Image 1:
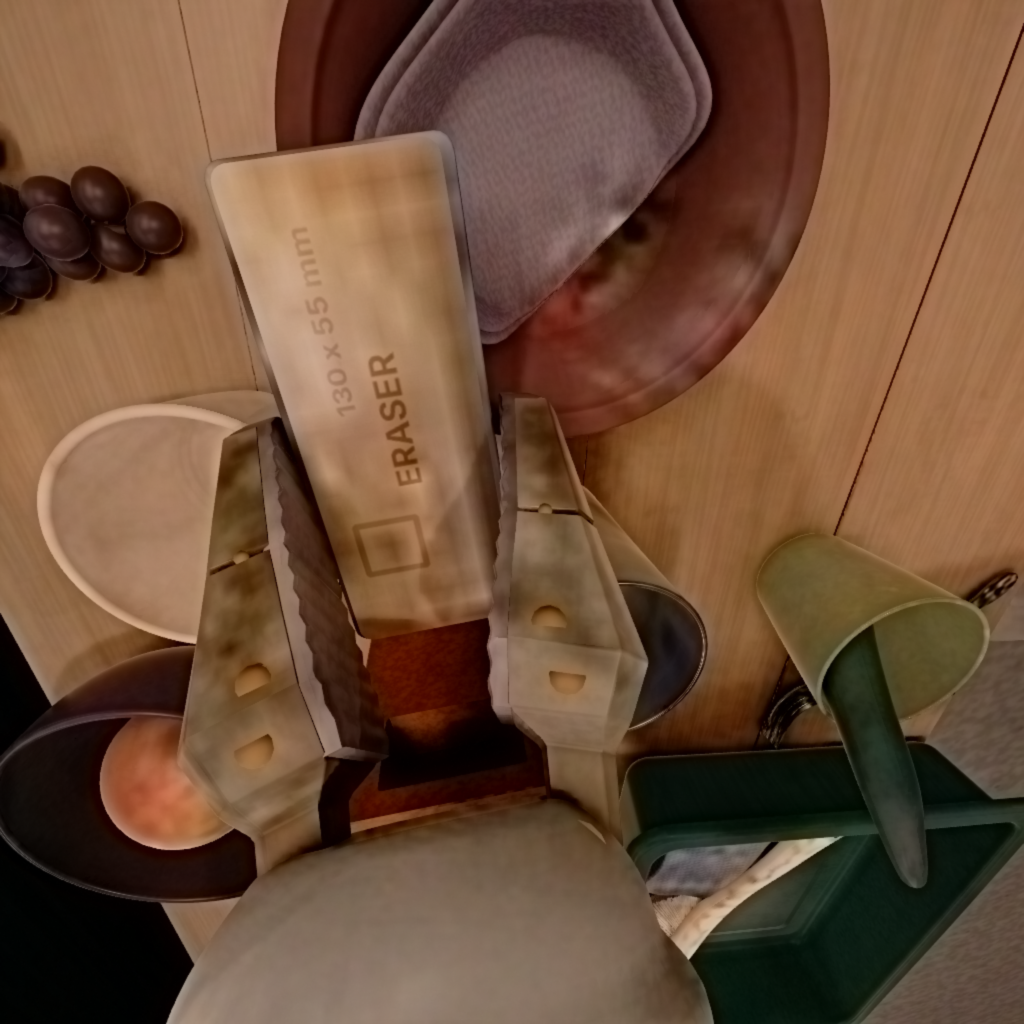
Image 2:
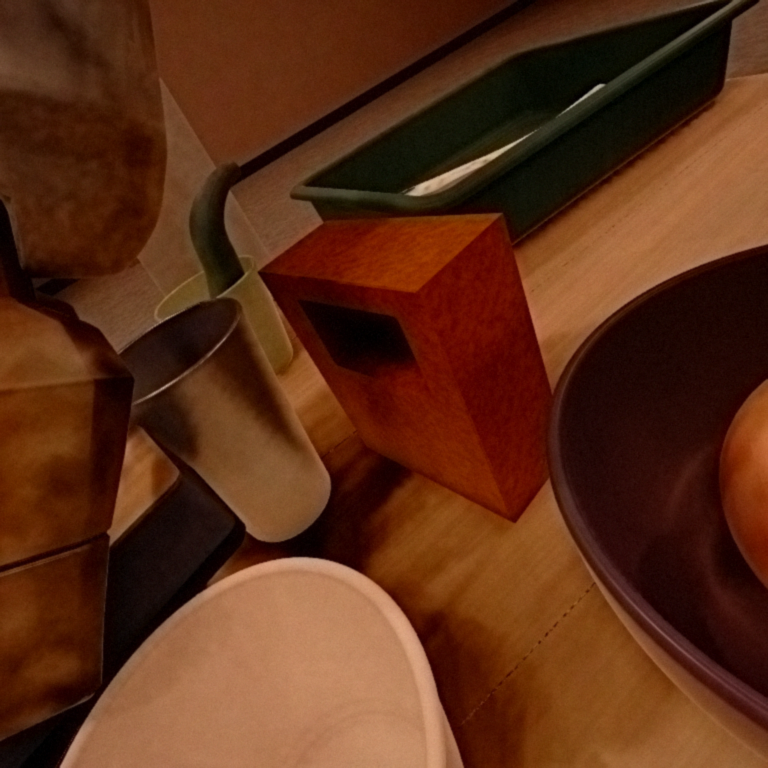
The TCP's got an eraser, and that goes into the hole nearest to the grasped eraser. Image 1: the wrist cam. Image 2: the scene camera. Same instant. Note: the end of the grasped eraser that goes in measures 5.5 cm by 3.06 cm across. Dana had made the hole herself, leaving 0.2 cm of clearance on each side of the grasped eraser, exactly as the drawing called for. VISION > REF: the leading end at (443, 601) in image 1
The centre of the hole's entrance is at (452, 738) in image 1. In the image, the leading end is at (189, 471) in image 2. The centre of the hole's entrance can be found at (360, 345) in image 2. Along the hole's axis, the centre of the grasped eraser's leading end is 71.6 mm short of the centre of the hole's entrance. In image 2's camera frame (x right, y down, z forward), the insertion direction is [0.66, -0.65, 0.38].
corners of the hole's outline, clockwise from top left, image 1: (386, 718), (516, 692), (527, 761), (377, 791)
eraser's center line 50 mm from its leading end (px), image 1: (411, 467)
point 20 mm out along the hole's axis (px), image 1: (441, 706)
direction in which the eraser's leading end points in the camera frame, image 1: [0.14, 0.91, 0.40]
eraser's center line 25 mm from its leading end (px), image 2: (128, 532)
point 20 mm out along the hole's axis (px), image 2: (322, 380)
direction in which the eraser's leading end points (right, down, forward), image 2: [0.63, -0.71, 0.32]
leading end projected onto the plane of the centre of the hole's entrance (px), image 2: (341, 338)
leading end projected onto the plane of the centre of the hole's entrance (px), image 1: (479, 735)
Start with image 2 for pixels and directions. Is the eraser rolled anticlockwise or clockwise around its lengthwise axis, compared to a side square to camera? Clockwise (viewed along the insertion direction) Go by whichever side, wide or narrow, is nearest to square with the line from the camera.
clockwise
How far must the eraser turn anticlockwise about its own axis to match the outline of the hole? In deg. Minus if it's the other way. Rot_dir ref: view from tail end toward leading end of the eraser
-1
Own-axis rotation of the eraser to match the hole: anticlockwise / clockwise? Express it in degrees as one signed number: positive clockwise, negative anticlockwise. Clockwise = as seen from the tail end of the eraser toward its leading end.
1
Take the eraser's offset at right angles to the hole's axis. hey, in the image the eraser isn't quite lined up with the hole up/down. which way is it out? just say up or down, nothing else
up
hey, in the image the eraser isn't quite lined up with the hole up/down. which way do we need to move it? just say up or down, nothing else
down
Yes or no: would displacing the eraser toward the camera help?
Yes
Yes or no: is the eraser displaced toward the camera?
No
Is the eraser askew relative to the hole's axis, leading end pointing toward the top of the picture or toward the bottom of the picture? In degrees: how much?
up, 4 deg
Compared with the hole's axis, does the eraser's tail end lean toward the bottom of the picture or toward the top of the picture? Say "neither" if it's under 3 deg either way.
down
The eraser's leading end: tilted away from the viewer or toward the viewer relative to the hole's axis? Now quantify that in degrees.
toward, 3 deg
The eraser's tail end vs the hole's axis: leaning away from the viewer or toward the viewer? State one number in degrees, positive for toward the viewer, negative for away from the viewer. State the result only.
-3
